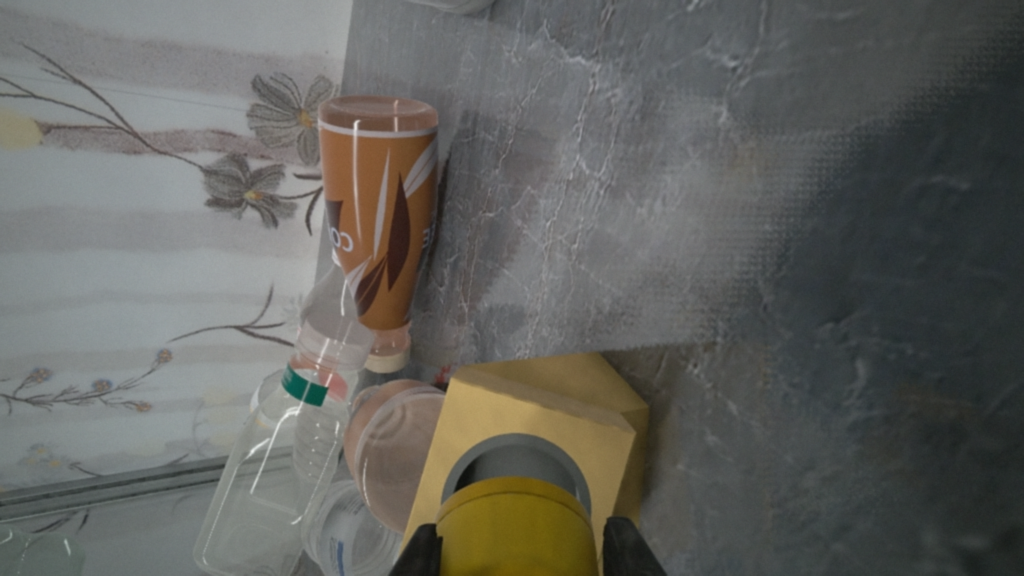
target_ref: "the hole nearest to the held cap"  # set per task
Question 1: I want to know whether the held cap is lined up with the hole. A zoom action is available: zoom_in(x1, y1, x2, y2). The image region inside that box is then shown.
zoom_in(290, 186, 680, 576)
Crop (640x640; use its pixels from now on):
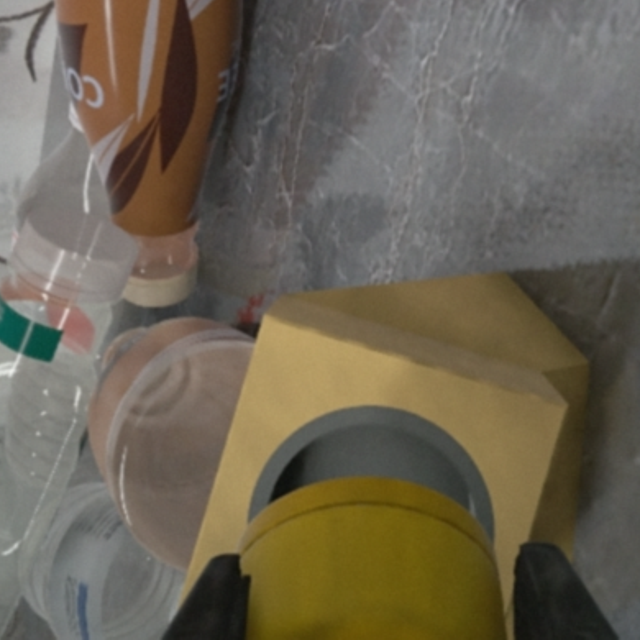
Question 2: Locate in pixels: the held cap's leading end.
[365, 572]
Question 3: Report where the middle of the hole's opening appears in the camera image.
[370, 529]
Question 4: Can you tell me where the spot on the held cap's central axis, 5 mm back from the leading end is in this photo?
[364, 611]
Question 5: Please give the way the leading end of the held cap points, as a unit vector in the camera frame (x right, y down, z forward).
[0.00, -0.43, 0.90]
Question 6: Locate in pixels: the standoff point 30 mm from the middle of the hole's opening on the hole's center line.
[368, 628]
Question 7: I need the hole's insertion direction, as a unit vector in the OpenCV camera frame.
[0.02, 0.01, 1.00]
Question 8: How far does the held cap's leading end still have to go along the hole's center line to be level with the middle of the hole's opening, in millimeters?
36.7 mm
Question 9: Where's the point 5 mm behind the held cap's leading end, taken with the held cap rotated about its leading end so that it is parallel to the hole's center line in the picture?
[364, 593]
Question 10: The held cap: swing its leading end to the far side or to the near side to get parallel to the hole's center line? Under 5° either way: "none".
far side
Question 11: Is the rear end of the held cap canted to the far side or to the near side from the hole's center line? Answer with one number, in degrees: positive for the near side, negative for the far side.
-26
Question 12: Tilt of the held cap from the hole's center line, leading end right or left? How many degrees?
left, 1°
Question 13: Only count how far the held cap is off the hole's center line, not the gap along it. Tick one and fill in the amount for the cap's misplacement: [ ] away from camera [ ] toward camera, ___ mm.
Toward camera, 9.7 mm
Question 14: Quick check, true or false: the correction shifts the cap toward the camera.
False
